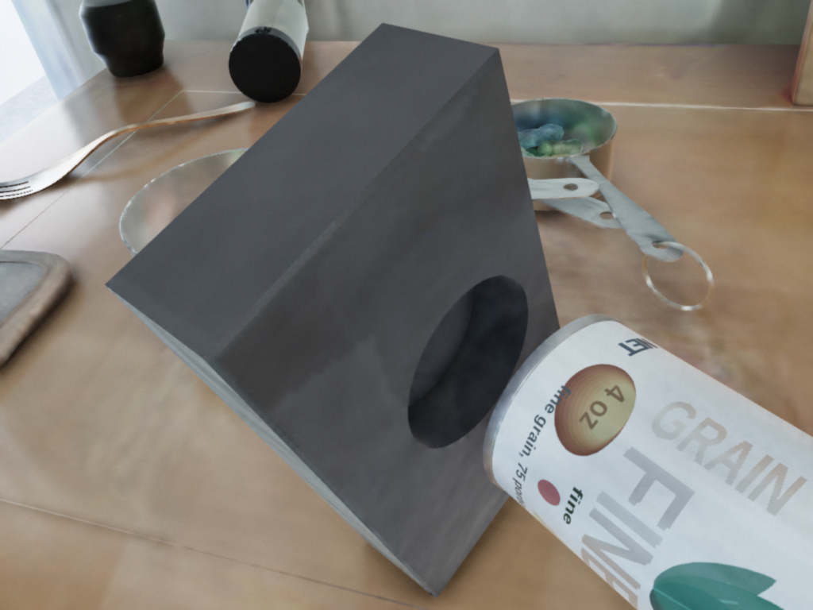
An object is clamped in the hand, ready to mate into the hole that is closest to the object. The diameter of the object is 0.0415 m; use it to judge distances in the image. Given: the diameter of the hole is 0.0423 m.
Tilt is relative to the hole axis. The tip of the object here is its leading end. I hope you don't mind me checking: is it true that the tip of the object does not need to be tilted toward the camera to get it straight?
No
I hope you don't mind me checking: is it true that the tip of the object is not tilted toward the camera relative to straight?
Yes
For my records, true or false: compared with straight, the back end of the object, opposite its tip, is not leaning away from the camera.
True
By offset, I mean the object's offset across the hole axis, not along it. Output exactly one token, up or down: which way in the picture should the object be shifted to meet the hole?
down
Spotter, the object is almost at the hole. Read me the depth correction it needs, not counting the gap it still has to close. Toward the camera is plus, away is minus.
-1.1 mm
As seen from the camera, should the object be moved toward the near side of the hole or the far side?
far
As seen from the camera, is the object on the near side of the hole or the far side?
near
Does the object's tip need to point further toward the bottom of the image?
Yes
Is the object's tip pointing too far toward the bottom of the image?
No
